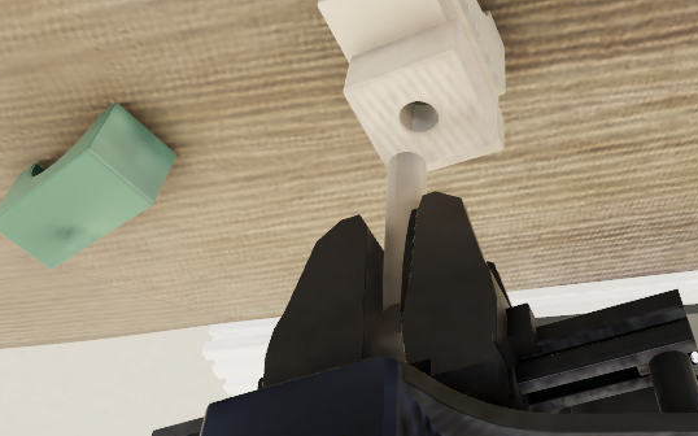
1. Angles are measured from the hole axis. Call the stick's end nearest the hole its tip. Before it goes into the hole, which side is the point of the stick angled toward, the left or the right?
It's angled toward the left.

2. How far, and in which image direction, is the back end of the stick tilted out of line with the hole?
4° to the right

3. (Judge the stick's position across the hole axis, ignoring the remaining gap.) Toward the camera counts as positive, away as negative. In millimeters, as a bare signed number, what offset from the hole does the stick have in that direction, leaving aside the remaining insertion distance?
-3

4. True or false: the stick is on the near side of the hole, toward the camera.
False

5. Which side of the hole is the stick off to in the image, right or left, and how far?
Left, 1 mm

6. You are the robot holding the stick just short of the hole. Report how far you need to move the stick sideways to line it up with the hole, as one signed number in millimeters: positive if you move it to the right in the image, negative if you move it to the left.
+1 mm
